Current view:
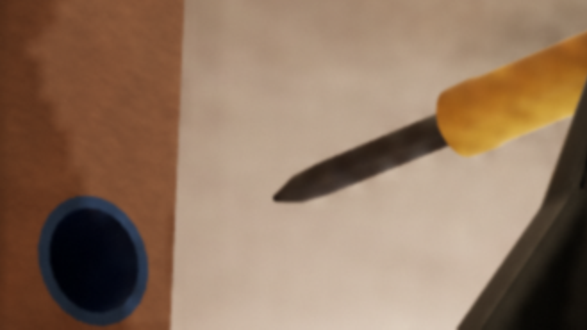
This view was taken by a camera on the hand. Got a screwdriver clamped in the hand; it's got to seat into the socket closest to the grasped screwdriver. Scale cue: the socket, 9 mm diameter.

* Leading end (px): [275, 198]
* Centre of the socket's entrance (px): [95, 259]
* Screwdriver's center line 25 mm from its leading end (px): [498, 106]
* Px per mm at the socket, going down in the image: 12.0
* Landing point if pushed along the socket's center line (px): [199, 230]
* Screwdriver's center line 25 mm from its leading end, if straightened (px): [498, 106]
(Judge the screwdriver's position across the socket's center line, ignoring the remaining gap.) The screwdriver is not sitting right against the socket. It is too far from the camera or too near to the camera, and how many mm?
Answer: Too far from the camera, by 12 mm.
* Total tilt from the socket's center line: 0°
